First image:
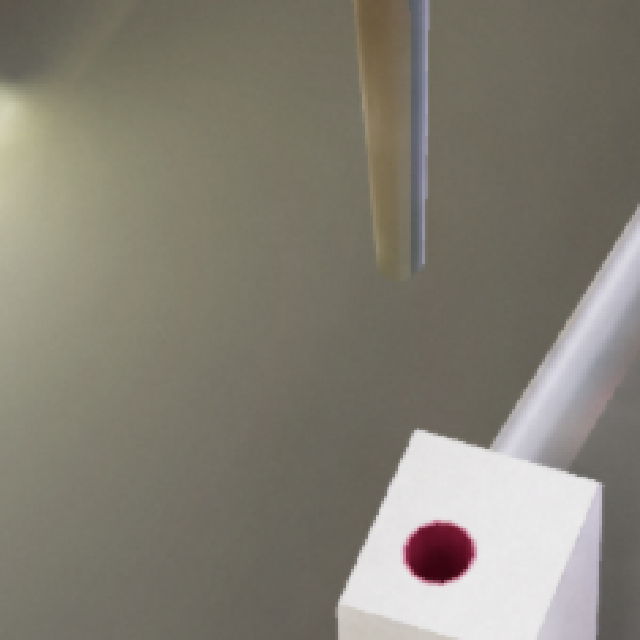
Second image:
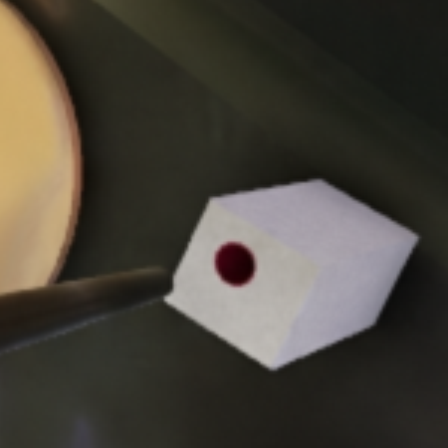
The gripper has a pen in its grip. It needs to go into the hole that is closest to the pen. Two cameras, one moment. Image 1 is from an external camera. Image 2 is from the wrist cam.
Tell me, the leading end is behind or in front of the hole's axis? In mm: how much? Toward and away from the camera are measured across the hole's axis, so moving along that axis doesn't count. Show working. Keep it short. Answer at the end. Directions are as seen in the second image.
The second image: leading end at [162, 281], hole at [235, 264]
The first image: leading end at [400, 267], hole at [439, 552]
Let g be the gap along the axis, d the offset away from the second image's camera, and s the offset downward in the second image
s ≈ -0.3 mm
In the second image it looks 9.1 mm out along the axis: 0.44 g + 0.9 d = 9.1
In the first image it looks 23.2 mm out along the axis: 0.55 g - 0.77 d + 0.33 s = 23.2
Solving: g = 33.6 mm, d = -6.3 mm
Answer: 6.3 mm in front

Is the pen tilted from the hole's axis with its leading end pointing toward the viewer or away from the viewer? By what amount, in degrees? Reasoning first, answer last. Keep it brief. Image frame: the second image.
If it were straight, the pen would be seen about 29° from end-on
It's seen about 29° from end-on
Its back end leans 29 - 29 = 0°
Answer: 0°

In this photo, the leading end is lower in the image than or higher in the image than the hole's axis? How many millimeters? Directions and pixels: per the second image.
0.3 mm higher

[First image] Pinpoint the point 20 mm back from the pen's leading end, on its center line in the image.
[394, 111]

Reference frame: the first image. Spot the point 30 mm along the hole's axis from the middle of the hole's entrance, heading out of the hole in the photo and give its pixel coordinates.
[435, 350]

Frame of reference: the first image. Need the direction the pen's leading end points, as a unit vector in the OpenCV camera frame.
[0.01, 0.58, 0.81]

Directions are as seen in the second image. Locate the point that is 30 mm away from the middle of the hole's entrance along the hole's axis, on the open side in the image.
[134, 291]

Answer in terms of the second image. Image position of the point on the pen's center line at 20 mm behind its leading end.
[78, 303]

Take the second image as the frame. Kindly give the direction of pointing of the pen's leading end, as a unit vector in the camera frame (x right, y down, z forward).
[0.47, -0.07, 0.88]

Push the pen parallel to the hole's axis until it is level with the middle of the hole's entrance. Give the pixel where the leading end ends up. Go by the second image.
[273, 252]

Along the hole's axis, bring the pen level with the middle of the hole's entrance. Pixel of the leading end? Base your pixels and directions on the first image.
[407, 498]

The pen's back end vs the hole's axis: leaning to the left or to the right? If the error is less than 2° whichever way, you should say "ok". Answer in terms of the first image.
ok

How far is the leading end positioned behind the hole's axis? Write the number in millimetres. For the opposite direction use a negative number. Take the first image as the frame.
5.8

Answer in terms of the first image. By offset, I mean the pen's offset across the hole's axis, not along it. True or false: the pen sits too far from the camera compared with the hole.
True

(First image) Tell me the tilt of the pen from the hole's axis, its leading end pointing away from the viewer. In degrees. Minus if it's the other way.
0
